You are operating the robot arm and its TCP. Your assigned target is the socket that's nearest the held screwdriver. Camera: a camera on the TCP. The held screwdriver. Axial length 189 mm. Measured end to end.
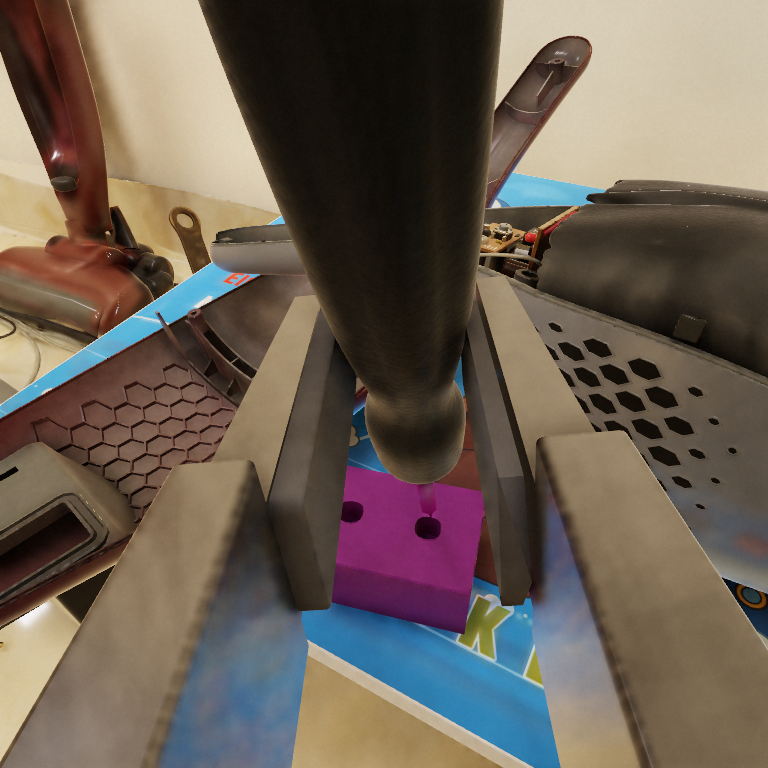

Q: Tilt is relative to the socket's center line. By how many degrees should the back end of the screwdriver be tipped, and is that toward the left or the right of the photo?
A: 2°, toward the right.
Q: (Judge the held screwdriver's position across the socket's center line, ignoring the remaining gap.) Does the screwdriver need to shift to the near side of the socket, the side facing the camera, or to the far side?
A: near
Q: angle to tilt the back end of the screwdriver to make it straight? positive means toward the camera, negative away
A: -25°
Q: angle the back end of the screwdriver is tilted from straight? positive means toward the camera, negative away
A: +25°
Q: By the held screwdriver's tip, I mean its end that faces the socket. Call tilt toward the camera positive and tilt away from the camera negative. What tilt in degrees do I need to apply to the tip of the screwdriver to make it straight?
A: +25°
